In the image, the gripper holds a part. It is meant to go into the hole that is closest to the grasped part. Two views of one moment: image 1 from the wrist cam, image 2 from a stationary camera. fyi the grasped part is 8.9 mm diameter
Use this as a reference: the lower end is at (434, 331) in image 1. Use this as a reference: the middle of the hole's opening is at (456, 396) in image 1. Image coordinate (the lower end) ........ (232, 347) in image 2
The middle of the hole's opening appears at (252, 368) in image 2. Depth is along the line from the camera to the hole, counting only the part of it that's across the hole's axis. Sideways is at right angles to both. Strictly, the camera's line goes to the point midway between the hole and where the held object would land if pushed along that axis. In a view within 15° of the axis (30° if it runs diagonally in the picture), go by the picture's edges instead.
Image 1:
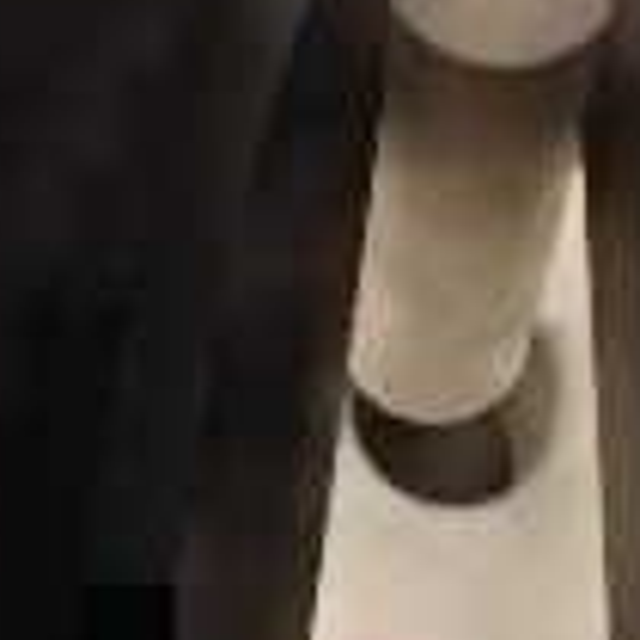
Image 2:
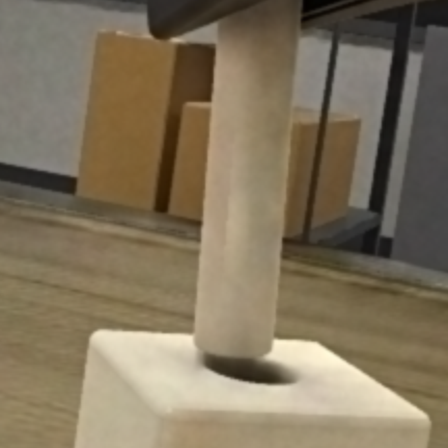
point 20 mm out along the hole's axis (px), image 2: (279, 189)
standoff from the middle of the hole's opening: 1.5 mm
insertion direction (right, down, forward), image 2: [-0.14, 0.98, 0.10]
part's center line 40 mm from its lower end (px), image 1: (489, 27)

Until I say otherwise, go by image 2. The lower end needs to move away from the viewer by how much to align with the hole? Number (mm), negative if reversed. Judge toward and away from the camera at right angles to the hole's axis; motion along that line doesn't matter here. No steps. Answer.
-1.5

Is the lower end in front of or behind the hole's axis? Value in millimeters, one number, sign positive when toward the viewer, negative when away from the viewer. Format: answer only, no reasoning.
-1.5
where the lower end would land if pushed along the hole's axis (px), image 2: (230, 361)

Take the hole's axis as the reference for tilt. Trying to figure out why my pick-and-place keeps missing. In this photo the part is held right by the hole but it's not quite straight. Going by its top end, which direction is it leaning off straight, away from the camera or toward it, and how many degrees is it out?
Toward the camera, 2°

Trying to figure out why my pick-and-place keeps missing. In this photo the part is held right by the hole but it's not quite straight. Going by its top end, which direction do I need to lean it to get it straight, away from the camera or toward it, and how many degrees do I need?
Away from the camera, 2°
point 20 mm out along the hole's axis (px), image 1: (517, 276)
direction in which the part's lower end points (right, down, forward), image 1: [-0.09, 0.45, 0.89]
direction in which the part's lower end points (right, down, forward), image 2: [-0.08, 0.99, 0.13]
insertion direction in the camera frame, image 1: [-0.16, 0.44, 0.88]
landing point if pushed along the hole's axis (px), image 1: (430, 339)

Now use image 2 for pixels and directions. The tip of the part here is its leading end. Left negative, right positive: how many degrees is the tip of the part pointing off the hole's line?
4°

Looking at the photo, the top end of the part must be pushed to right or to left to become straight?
right
